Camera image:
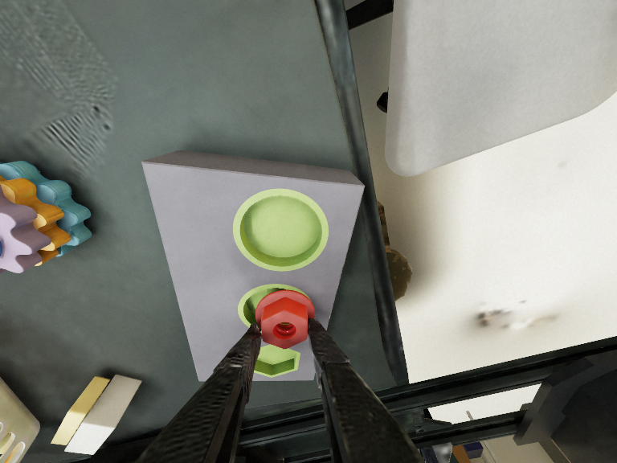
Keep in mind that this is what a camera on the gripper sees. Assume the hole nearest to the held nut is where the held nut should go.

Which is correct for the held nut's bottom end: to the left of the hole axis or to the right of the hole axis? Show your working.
Leading end at (285, 313), hole at (276, 311)
Gap along the axis ≈ 2.2 mm
Pushed straight in, it lands at (285, 309)
Its miss has a component of 9.4 px to the right
Scale that way ≈ 1.68 px/mm
Offset = 9.4 / 1.68 = 5.6 mm
So: Right

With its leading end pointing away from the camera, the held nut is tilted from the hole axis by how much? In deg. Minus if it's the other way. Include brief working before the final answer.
If it were straight, the held nut would be seen about 51° from end-on
It's seen about 44° from end-on
Its back end leans 51 - 44 = 7° nearer to the camera, so its leading end points further from the camera
So: 7

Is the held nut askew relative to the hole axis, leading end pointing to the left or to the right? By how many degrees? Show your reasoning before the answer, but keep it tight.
Leading end at (285, 313)
10 mm back along its center line: (284, 326)
If it were straight, that would be at (284, 328)
The difference has a component of 0.2 px to the left
At about 1.84 px/mm, that's 0.2 / 1.84 = 0.1 mm
Its back end leans asin(0.1 / 10) = 1° that way, so its leading end points to the right
So: Right, 1°

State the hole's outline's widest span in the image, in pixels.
65 px

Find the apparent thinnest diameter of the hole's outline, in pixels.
44 px

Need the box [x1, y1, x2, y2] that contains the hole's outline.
[243, 288, 307, 331]

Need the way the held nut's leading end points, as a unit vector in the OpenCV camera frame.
[-0.07, -0.37, 0.93]

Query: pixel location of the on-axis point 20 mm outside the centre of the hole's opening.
(273, 344)

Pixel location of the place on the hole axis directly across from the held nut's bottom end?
(275, 314)
